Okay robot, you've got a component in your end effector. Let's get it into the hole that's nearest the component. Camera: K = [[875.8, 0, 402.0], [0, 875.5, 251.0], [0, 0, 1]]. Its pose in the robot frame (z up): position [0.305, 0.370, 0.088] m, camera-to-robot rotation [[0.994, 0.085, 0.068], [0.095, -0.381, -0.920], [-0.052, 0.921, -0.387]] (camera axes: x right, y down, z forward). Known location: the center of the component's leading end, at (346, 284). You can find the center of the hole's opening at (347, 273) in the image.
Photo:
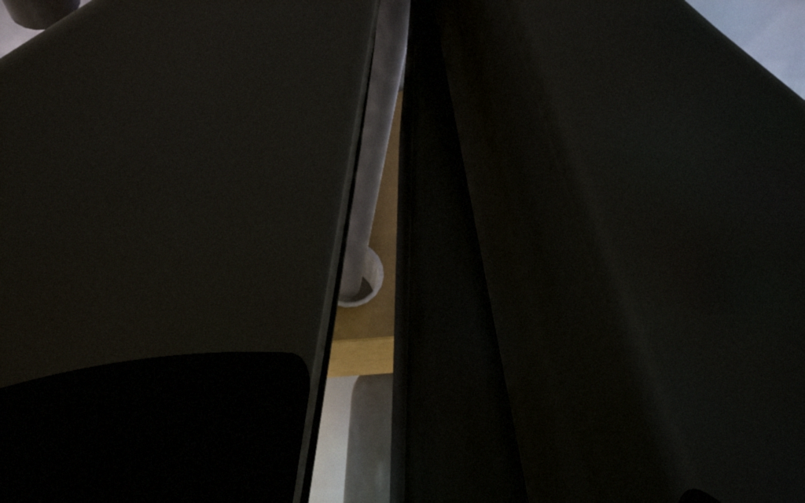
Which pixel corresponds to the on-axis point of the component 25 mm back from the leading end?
(357, 214)
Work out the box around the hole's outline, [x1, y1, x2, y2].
[316, 244, 378, 302]
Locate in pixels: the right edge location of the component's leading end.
(360, 286)
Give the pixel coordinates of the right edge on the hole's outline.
(378, 276)
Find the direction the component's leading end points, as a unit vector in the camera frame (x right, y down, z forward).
[-0.11, 0.40, 0.91]
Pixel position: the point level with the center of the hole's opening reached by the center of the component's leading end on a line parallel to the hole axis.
(346, 286)
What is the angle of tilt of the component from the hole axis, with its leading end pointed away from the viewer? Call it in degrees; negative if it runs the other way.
-1
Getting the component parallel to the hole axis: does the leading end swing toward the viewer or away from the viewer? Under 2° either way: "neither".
neither
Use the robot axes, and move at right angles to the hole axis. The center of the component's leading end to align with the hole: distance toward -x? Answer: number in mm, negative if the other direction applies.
-0.1
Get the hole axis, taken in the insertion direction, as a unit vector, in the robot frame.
[0.00, -1.00, 0.00]
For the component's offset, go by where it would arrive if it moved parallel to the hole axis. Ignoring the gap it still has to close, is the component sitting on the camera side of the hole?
Yes
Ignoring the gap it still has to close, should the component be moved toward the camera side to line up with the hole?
No
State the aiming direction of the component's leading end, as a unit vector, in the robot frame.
[-0.02, -1.00, 0.02]
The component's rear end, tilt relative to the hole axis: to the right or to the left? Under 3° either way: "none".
none
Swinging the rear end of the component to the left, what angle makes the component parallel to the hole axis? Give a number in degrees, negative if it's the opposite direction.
1
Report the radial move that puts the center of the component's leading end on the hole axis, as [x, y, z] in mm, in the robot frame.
[0.1, 0.0, -2.3]
